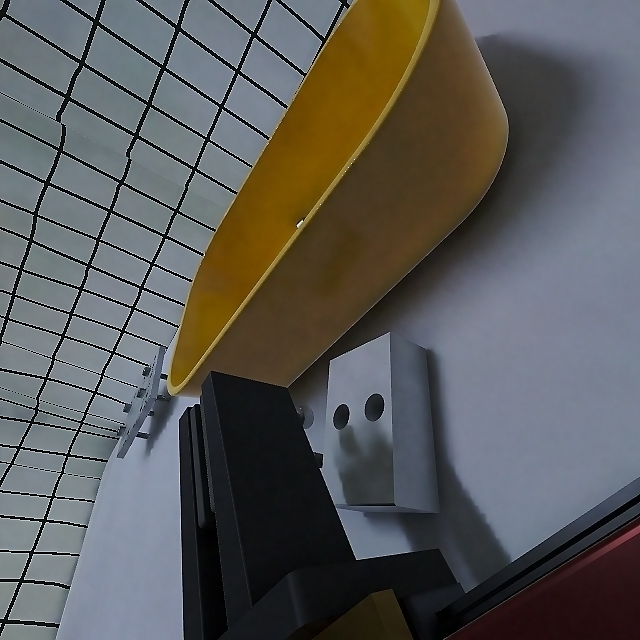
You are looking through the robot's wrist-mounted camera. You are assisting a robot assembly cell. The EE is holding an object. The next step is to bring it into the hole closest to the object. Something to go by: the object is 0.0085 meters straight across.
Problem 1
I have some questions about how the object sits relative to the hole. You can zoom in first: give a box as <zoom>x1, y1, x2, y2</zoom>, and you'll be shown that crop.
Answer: <zoom>270, 390, 370, 490</zoom>
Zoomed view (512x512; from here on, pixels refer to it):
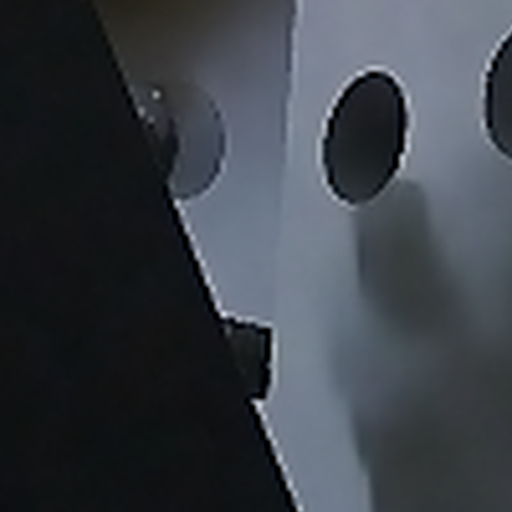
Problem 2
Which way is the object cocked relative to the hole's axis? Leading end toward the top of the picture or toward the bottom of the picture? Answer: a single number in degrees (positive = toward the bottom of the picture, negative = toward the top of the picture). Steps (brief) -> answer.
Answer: Leading end at (185, 139)
10 mm back along its center line: (86, 144)
If it were straight, that would be at (71, 107)
The difference has a component of 31.3 px toward the bottom of the picture
At about 14.7 px/mm, that's 31.3 / 14.7 = 2.1 mm
Its rear end leans asin(2.1 / 10) = 12° that way, so its leading end points toward the top of the picture
=> -12
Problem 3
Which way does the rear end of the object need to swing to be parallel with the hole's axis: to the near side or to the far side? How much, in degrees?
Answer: 15° to the far side
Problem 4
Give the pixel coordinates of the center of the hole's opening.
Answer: (364, 136)
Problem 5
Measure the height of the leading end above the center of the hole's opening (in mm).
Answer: 15.3
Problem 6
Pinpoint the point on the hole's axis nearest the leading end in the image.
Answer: (206, 88)
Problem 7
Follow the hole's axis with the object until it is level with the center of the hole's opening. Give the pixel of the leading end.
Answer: (345, 185)
